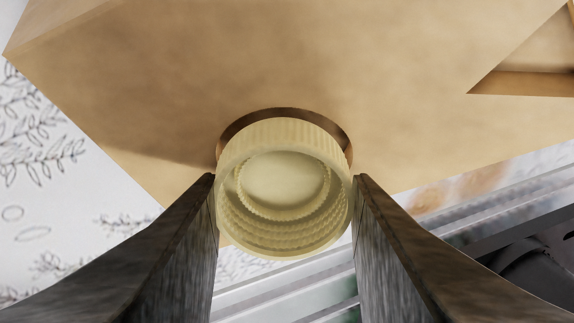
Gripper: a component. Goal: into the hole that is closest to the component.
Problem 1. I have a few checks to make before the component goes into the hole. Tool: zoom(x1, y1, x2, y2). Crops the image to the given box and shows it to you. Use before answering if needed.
zoom(170, 60, 430, 320)
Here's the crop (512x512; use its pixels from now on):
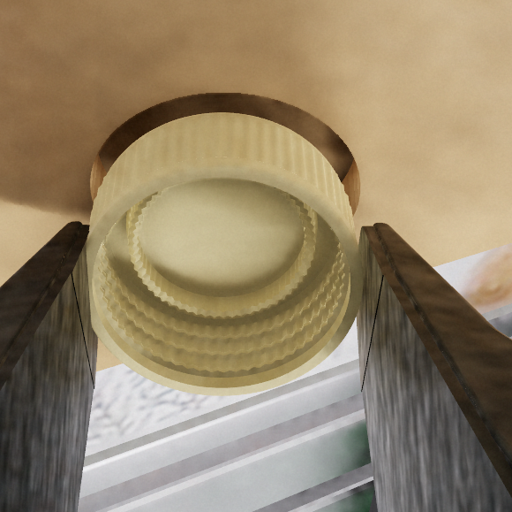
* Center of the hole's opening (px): (225, 192)
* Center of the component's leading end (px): (221, 219)
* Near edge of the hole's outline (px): (227, 92)
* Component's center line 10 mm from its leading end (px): (221, 269)
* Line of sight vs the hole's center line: 47 degrees
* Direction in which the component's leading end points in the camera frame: [0.00, -0.53, 0.85]
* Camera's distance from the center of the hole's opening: 15.0 cm
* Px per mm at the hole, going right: 8.4
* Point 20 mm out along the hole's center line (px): (222, 328)
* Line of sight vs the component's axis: 33 degrees
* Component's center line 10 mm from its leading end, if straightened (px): (220, 287)
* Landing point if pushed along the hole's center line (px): (222, 191)

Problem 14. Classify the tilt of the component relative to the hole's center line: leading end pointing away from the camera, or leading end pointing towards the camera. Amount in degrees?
Away, 15 degrees

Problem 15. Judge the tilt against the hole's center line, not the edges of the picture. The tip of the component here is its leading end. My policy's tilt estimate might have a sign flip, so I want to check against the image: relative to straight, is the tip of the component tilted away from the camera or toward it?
The tip is tilted away from the camera.

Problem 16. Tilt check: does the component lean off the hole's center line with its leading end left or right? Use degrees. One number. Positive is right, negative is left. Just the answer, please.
-1

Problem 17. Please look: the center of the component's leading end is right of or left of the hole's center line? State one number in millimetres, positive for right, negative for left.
0

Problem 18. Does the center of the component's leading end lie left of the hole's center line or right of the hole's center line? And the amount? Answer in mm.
0 mm
